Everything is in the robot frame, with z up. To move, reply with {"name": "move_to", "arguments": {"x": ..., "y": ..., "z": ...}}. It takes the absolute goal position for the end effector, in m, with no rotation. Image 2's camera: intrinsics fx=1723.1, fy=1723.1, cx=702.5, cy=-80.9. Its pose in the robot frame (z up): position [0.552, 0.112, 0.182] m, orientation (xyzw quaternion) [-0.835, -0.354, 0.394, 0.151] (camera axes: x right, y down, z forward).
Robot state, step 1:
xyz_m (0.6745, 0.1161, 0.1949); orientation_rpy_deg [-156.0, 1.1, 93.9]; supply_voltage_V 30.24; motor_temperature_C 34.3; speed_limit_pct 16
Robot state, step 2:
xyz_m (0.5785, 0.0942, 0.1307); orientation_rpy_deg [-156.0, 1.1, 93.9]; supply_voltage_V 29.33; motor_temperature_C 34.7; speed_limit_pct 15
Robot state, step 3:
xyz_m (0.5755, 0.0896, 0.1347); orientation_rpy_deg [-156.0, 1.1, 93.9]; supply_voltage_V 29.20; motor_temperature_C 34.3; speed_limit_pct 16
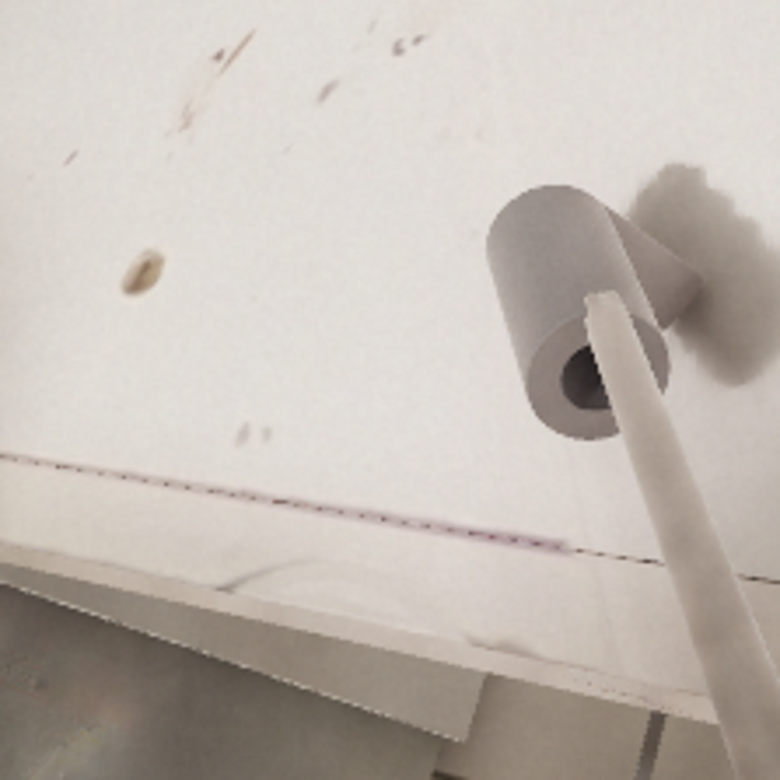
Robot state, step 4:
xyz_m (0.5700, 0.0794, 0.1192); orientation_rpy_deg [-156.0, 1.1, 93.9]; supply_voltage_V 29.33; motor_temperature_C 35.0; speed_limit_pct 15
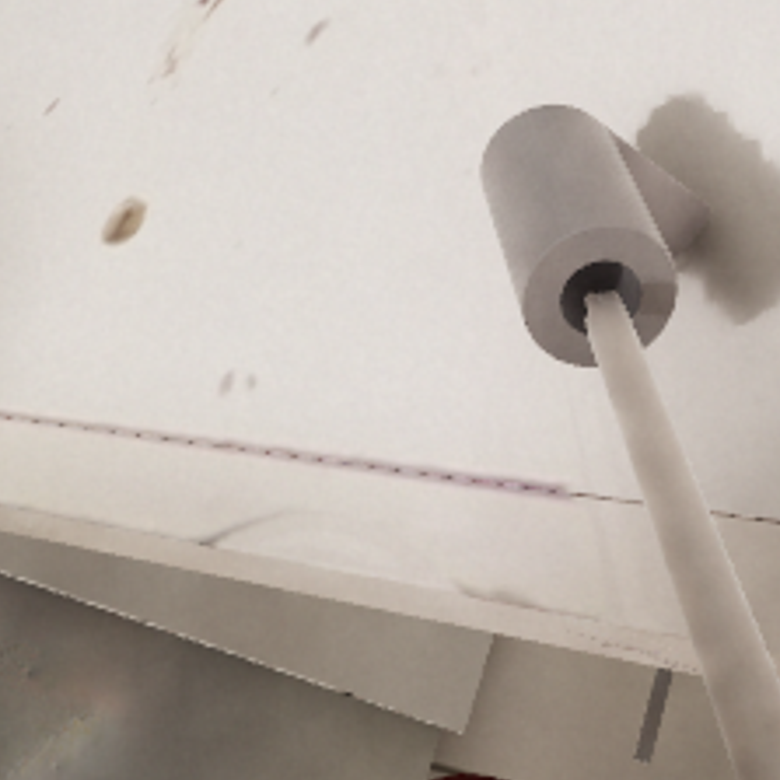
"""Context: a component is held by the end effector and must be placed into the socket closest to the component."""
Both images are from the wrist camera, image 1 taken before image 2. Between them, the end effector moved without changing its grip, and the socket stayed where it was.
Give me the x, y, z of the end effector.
(0.5700, 0.0794, 0.1192)
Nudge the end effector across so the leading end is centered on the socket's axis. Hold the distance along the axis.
{"name": "move_to", "arguments": {"x": 0.5707, "y": 0.0787, "z": 0.1170}}
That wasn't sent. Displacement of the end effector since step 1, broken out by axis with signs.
(-0.1045, -0.0367, -0.0757)
